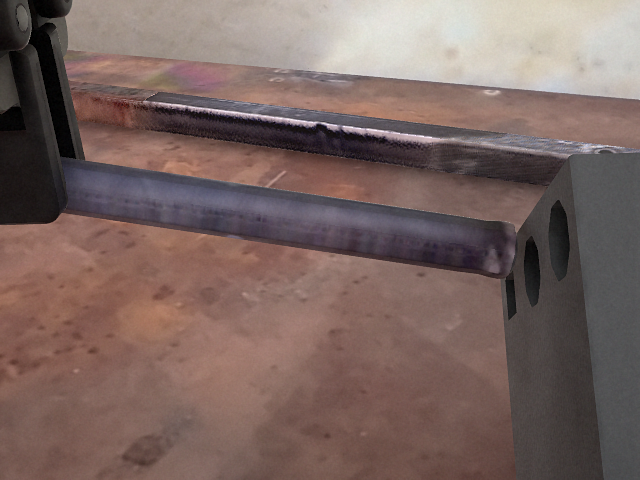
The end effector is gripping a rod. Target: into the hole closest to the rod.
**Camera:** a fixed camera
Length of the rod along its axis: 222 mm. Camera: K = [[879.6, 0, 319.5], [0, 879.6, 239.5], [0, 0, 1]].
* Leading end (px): (513,251)
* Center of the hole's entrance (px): (531,271)
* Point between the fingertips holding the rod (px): (29,201)
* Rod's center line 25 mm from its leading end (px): (403,235)
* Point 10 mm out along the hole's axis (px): (488,272)
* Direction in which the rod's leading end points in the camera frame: [0.99, 0.15, 0.00]
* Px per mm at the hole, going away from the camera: 1.0
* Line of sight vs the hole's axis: 77°
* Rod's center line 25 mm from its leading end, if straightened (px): (401,254)
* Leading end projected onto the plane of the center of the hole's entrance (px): (535,251)
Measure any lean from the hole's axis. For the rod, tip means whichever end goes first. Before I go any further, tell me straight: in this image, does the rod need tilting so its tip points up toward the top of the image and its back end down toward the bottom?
Yes
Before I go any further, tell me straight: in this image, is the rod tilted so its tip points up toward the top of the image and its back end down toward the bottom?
No
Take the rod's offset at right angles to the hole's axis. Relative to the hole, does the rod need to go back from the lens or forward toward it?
Back from the lens, 4 mm.
